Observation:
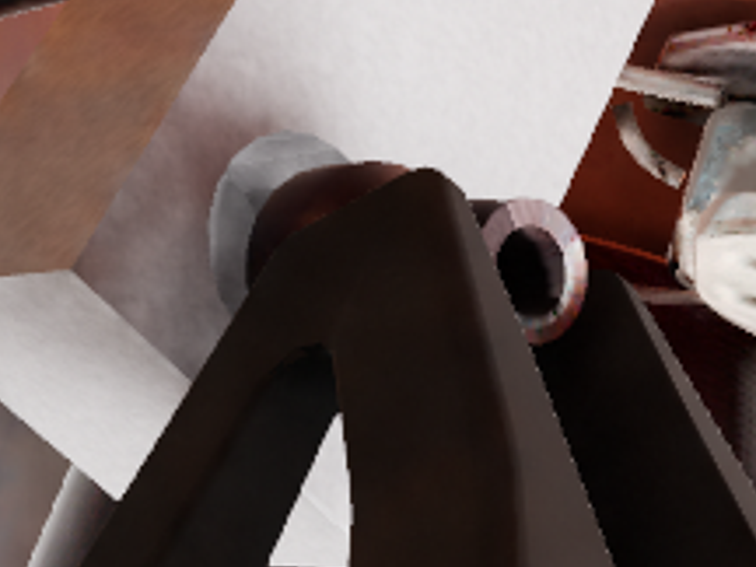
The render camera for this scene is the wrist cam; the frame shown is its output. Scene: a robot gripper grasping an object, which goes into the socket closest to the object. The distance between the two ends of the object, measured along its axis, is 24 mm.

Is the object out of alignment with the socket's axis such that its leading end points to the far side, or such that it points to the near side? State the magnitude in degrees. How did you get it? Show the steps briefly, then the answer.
Leading end at [323, 271]
20 mm back along its center line: [494, 276]
If it were straight, that would be at [519, 253]
The difference has a component of 25.1 px to the near side
At about 9.71 px/mm, that's 25.1 / 9.71 = 2.6 mm
Its rear end leans asin(2.6 / 20) = 7° that way, so its leading end points to the far side
Final answer: 7° to the far side
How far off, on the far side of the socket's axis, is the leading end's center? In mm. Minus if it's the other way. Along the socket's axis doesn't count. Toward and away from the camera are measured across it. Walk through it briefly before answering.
Leading end at [323, 271], socket at [303, 251]
Gap along the axis ≈ 1.7 mm
Pushed straight in, it lands at [307, 272]
Its miss has a component of 2.8 px to the far side
Scale that way ≈ 9.63 px/mm
Offset = 2.8 / 9.63 = 0.3 mm
Final answer: 0.3
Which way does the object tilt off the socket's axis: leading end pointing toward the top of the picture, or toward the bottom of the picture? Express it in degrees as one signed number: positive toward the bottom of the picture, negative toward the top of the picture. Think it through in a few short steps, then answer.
Leading end at [323, 271]
20 mm back along its center line: [494, 276]
If it were straight, that would be at [519, 253]
The difference has a component of 20.6 px toward the bottom of the picture
At about 14.61 px/mm, that's 20.6 / 14.61 = 1.4 mm
Its rear end leans asin(1.4 / 20) = 4° that way, so its leading end points toward the top of the picture
Final answer: -4
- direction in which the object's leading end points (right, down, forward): [-0.62, 0.04, 0.79]
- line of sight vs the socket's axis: 42°
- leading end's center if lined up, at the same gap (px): [318, 249]
